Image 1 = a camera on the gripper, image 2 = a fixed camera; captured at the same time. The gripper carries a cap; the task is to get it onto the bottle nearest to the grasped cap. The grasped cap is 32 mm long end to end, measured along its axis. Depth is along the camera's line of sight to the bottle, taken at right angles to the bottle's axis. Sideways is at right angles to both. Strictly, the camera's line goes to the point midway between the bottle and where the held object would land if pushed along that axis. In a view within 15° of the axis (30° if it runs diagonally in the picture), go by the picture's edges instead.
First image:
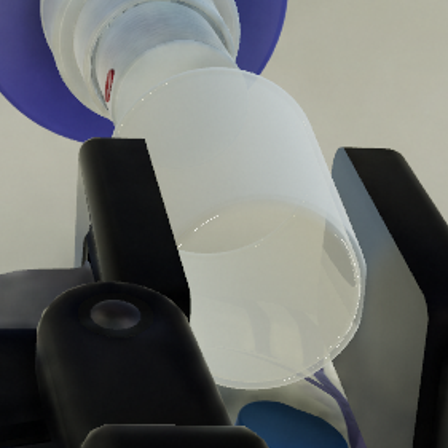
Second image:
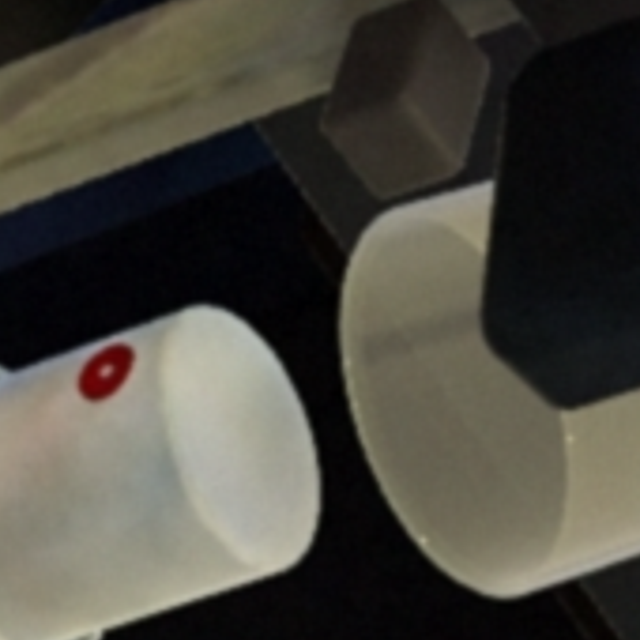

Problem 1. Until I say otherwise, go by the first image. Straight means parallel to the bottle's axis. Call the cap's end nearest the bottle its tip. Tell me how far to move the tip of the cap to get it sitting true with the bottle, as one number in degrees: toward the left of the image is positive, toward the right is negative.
2°
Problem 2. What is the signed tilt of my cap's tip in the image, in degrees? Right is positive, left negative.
2°
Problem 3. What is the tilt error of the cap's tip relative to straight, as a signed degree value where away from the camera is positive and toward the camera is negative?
-2°
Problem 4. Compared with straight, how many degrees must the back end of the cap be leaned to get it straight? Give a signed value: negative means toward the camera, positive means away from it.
-2°
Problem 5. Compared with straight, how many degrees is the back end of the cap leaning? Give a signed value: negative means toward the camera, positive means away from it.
+2°
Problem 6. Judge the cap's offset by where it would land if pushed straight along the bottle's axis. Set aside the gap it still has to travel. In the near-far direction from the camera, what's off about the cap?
It's too far from the camera.
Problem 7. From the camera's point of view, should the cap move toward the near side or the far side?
Toward the near side.
